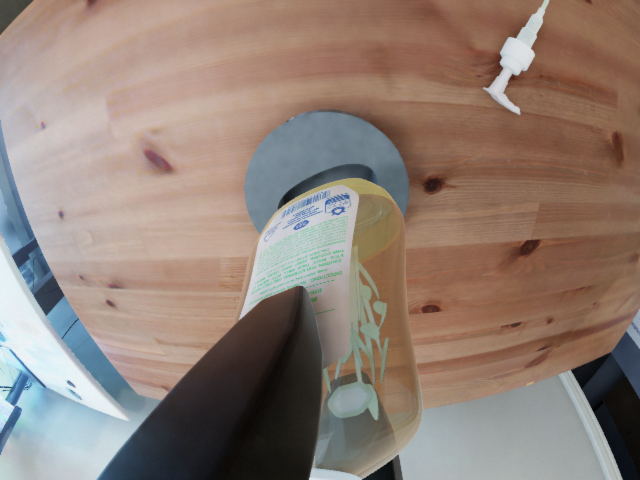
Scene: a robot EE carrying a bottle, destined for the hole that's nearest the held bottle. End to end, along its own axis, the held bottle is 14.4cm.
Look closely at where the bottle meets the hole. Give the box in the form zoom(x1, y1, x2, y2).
zoom(150, 110, 440, 400)
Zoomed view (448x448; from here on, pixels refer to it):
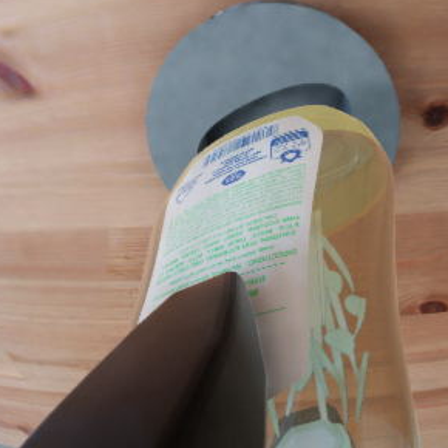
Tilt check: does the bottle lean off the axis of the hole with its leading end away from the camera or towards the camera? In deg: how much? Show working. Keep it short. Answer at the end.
If it were straight, the bottle would be seen about 25° from end-on
It's seen about 25° from end-on
Its back end leans 25 - 25 = 0°
Answer: 0 degrees
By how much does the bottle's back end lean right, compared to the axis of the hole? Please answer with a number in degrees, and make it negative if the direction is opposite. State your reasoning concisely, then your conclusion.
Leading end at (270, 165)
50 mm back along its center line: (264, 248)
If it were straight, that would be at (266, 246)
The difference has a component of 2.1 px left
At about 3.86 px/mm, that's 2.1 / 3.86 = 0.5 mm
Its back end leans asin(0.5 / 50) = 1° that way, so its leading end points right
Answer: -1
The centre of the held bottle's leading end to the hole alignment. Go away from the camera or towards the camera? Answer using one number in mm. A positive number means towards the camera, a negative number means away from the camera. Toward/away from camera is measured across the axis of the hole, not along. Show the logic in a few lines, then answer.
Leading end at (270, 165), hole at (272, 135)
Gap along the axis ≈ 48.6 mm
Pushed straight in, it lands at (271, 121)
Its miss has a component of 13.4 px towards the camera
Scale that way ≈ 2.02 px/mm
Offset = 13.4 / 2.02 = 6.6 mm
Answer: -6.6
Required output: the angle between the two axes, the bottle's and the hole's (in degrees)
1
